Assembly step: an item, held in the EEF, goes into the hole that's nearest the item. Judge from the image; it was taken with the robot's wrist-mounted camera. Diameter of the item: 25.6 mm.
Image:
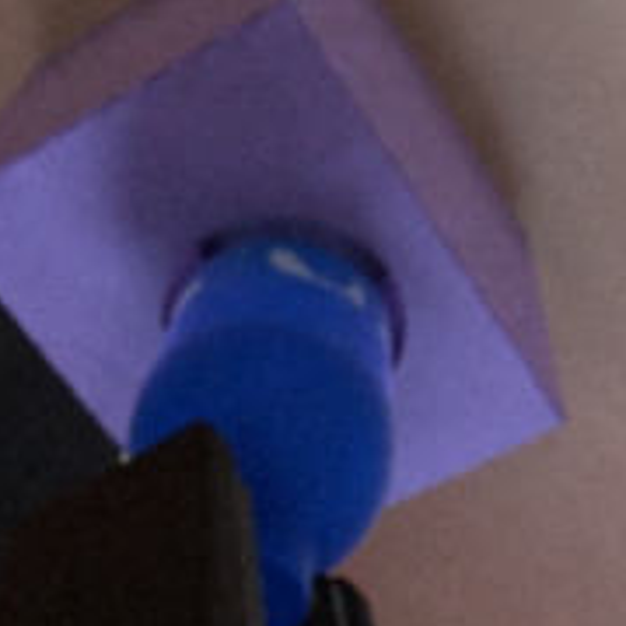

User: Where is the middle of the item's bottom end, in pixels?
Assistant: (283, 328)
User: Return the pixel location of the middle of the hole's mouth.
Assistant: (283, 325)
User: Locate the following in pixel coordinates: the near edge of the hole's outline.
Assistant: (298, 217)
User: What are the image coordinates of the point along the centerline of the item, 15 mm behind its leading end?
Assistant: (267, 412)
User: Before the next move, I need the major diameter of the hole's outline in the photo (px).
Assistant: 245 px
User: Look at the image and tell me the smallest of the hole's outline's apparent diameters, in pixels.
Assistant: 205 px
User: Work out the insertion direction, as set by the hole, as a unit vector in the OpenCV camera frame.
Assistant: [0.04, -0.31, 0.95]
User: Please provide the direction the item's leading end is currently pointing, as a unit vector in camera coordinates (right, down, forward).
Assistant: [0.07, -0.35, 0.93]
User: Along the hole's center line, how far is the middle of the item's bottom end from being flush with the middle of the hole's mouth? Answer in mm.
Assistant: 1 mm
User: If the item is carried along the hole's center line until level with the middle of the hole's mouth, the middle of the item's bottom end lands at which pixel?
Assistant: (283, 324)
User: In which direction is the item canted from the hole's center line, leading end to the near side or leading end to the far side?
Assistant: Near side
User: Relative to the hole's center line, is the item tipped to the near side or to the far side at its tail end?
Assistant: Far side
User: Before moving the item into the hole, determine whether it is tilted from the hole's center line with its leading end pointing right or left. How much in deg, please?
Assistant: Right, 1°
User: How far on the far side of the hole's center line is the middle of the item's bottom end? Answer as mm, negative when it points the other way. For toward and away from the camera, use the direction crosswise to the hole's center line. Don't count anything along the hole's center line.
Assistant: 0
